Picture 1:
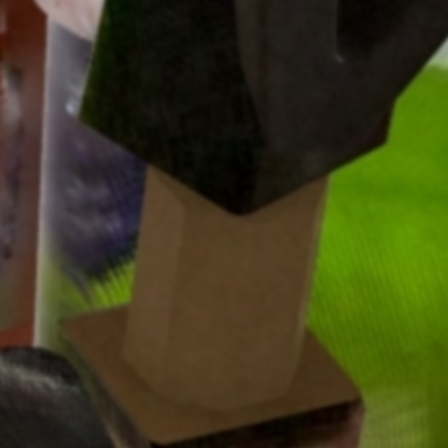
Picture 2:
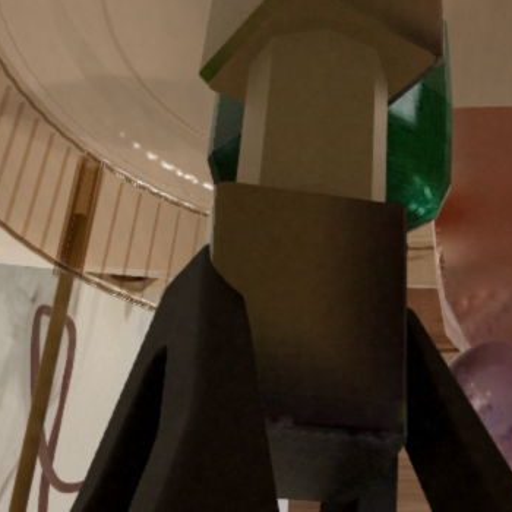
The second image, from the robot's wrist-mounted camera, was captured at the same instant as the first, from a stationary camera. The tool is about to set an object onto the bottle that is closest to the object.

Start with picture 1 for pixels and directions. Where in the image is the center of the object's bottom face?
(233, 128)
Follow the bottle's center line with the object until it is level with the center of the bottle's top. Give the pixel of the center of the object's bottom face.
(228, 163)
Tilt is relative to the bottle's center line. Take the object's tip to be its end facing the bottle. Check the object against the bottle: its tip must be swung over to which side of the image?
Right
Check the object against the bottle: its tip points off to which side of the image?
Left
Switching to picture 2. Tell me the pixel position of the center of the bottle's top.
(308, 224)
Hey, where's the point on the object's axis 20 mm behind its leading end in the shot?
(290, 372)
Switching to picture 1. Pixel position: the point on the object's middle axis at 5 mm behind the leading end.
(241, 94)
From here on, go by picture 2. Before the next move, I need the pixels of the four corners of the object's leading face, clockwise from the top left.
(215, 179), (410, 205), (360, 313), (193, 294)
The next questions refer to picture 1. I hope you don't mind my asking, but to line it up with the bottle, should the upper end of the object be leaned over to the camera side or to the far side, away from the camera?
Camera side
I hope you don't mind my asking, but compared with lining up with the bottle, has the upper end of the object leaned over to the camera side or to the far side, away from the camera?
Far side
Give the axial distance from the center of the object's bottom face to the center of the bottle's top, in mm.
5.3
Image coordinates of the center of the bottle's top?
(240, 168)
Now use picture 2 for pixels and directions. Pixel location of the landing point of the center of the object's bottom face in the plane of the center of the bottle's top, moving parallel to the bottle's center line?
(297, 223)
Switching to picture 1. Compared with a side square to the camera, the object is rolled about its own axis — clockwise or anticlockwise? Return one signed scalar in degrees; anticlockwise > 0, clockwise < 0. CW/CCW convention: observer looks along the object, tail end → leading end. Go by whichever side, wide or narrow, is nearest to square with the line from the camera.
-33
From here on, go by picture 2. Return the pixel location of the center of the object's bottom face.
(295, 253)
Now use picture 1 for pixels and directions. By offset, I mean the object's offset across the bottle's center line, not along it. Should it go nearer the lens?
Yes
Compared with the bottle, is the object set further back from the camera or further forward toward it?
Further back
